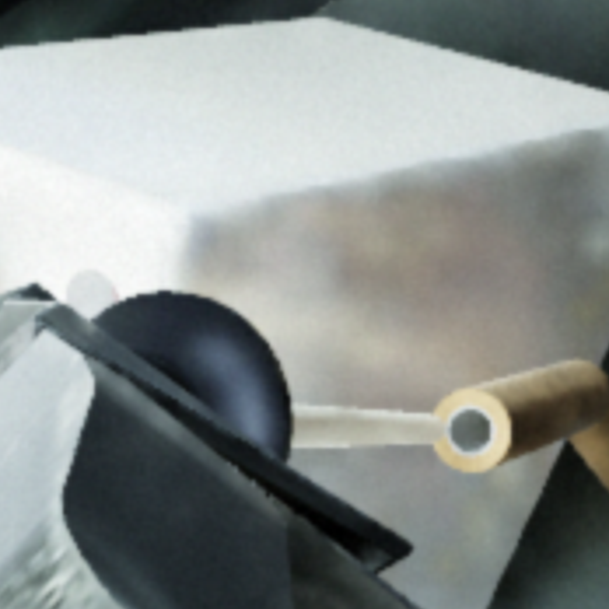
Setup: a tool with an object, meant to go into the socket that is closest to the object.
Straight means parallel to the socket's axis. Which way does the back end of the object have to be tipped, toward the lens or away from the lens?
Away from the lens
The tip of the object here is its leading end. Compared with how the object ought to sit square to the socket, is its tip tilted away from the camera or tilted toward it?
Away from the camera
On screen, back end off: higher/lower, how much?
Higher, 6°
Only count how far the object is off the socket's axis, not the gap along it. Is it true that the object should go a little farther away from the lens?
No
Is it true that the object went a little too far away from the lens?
Yes
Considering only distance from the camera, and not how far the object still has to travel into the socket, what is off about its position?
It is too far from the camera
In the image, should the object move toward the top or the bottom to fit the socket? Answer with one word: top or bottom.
bottom
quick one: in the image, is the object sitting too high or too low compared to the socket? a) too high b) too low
a
